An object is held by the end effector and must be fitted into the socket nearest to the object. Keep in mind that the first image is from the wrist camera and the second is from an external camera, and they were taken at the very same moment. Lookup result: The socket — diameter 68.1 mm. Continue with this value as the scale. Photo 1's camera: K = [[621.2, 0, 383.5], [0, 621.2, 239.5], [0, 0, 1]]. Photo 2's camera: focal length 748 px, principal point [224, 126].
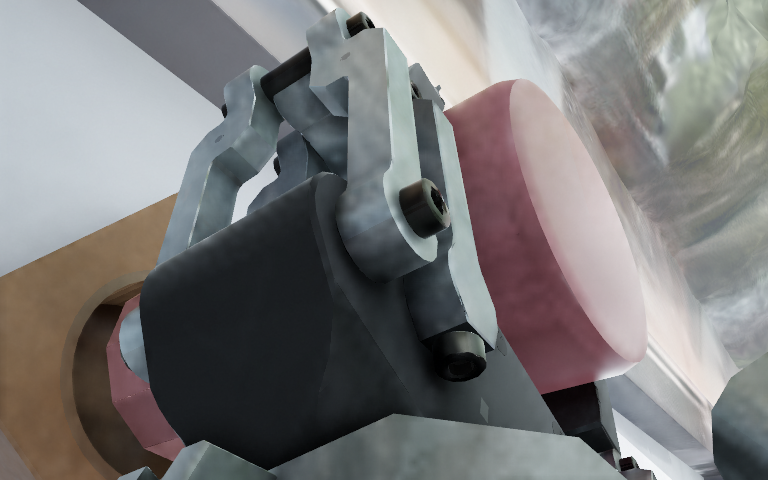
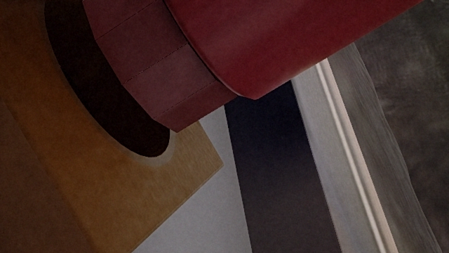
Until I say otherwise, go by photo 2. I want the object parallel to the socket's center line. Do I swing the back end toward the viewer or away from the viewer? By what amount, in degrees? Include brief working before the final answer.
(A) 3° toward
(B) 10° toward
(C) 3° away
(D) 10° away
If it were straight, the object would be seen about 69° from end-on
It's seen about 72° from end-on
Its back end leans 72 - 69 = 3° away from the viewer, so its leading end points toward the viewer
Answer: A
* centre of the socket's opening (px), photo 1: [172, 378]
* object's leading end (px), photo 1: [194, 368]
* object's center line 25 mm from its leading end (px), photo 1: [247, 347]
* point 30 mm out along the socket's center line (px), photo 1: [235, 358]
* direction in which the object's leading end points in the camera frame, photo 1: [-0.79, 0.35, 0.51]
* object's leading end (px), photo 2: [139, 56]
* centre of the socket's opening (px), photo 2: [112, 70]
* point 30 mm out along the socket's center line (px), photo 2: [181, 26]
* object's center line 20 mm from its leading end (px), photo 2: [186, 25]
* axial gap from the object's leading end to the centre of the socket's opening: 11.0 mm
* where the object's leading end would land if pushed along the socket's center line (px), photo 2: [114, 72]
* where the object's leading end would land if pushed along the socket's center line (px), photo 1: [172, 375]
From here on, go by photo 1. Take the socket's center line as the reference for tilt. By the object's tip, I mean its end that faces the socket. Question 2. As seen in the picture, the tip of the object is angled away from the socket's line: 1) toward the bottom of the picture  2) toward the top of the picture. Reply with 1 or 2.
1
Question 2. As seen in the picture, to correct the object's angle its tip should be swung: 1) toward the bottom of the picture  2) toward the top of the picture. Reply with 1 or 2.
2
